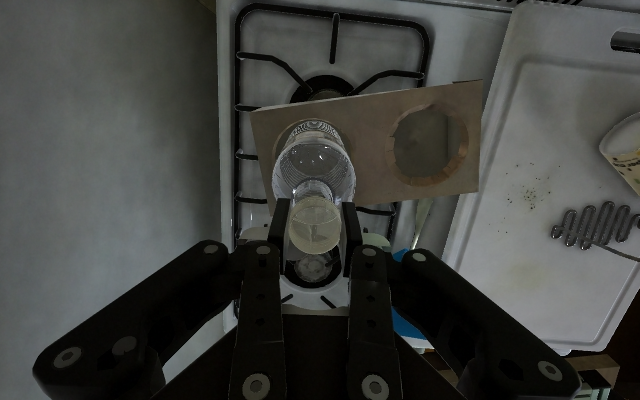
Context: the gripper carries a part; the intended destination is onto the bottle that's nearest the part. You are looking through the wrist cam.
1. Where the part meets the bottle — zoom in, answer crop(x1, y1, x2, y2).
crop(260, 150, 360, 250)
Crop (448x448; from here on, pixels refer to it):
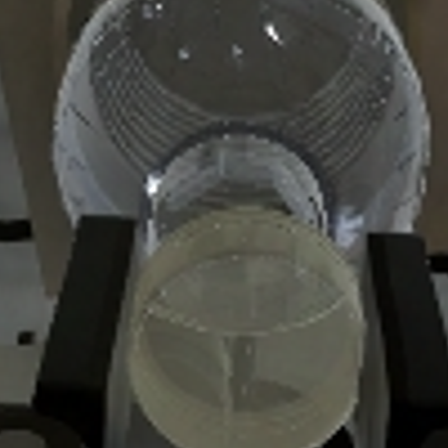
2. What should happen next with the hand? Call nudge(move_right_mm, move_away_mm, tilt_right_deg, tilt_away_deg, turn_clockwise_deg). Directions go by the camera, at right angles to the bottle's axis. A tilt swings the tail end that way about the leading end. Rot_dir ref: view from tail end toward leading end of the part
nudge(-1.4, -0.1, -1, 1, 0)
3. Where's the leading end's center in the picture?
(247, 317)
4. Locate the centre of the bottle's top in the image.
(237, 247)
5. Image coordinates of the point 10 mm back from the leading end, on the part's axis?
(248, 352)
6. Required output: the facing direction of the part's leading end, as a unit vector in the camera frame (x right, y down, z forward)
[-0.02, -0.32, 0.95]
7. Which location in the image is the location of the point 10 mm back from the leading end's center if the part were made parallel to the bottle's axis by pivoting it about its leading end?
(247, 354)
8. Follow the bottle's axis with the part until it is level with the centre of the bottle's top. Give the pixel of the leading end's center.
(248, 248)
